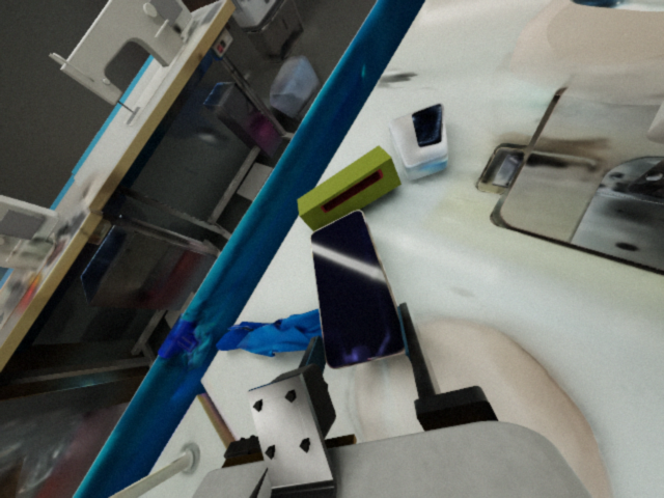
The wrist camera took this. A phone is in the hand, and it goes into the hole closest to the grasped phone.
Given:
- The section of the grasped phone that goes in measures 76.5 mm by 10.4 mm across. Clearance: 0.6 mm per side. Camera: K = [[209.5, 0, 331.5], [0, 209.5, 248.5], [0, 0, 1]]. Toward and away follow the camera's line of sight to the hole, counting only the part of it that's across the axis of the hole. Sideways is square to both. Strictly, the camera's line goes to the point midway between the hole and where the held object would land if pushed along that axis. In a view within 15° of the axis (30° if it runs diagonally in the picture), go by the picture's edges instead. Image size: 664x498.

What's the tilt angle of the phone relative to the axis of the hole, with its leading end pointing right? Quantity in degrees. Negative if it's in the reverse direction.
4.7
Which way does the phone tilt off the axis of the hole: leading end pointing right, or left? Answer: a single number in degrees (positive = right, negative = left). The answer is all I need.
4.7
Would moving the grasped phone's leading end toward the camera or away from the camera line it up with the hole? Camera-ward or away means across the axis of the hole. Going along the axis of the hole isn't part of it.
Toward
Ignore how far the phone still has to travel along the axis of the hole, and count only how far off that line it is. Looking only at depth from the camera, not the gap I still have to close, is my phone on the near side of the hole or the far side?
It's on the far side.
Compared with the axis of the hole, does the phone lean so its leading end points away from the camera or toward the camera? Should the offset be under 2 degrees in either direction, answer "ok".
Toward
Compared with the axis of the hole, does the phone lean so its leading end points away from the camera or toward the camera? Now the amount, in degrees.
Toward, 10.1 degrees
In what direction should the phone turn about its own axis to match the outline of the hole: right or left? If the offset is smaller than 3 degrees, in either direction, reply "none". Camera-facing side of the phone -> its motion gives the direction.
none
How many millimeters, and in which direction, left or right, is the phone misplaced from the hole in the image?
32.0 mm, left
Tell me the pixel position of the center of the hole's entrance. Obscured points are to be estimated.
x=351, y=192
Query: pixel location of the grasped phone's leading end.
x=335, y=222
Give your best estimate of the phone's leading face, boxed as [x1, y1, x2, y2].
[311, 208, 360, 235]
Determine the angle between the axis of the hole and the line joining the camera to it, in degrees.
32.2 degrees
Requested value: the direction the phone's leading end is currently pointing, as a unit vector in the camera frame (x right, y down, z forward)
[-0.16, -0.81, 0.57]
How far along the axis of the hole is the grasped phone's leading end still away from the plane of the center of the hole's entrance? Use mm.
14.8 mm
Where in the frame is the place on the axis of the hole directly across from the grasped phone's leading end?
x=354, y=198
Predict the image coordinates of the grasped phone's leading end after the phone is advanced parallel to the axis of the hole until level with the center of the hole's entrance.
x=333, y=216
